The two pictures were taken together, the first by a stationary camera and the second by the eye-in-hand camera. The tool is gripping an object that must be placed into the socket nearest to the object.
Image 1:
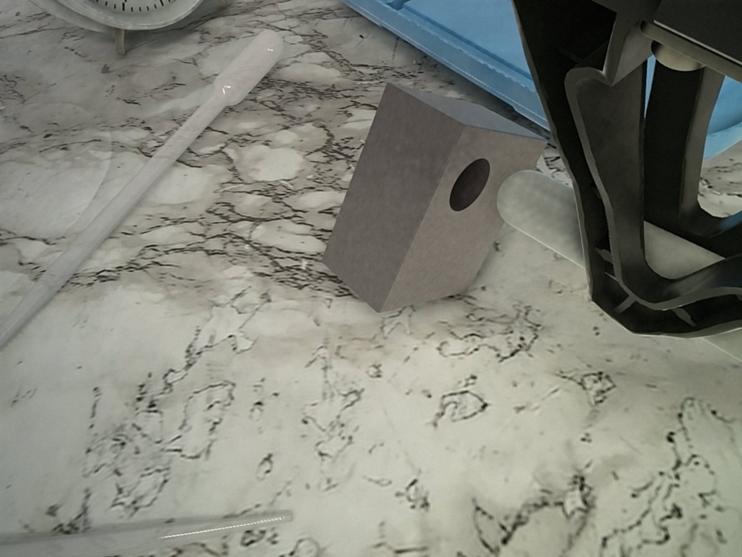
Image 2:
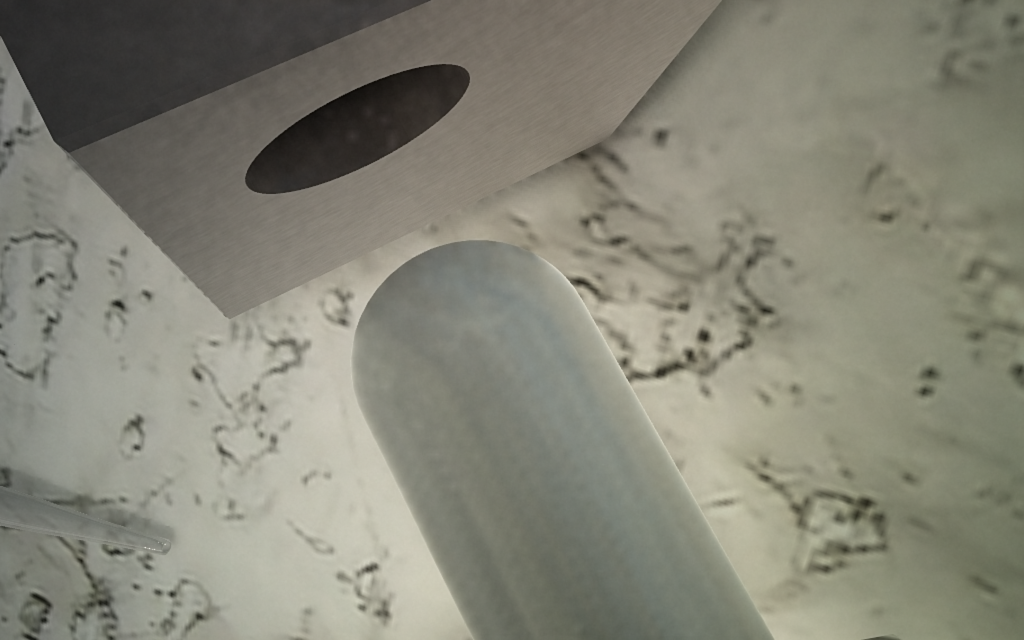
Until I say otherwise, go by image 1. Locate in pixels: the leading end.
(503, 187)

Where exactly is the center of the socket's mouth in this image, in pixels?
(470, 185)

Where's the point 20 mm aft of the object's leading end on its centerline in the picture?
(576, 226)

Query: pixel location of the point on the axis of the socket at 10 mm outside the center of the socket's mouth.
(500, 204)

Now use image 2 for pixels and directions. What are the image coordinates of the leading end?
(420, 256)

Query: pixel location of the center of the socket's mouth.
(360, 132)

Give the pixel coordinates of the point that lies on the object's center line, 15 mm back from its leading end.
(547, 497)

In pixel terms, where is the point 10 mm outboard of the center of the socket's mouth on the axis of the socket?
(436, 278)

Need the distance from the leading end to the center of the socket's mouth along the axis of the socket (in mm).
9.0

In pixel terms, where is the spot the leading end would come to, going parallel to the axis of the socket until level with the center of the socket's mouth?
(346, 115)

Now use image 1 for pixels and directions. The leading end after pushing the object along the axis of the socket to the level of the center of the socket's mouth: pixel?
(475, 170)

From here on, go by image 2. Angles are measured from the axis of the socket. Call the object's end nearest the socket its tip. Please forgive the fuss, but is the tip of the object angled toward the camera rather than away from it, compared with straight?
No

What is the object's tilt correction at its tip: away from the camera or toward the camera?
The tip needs 3° toward the camera.

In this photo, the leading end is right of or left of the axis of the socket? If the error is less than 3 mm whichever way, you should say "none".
none

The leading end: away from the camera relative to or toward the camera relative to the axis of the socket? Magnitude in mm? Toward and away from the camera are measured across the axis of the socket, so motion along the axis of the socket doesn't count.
4.2 mm toward

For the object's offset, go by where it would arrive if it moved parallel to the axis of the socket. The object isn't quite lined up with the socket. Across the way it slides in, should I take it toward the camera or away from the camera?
away
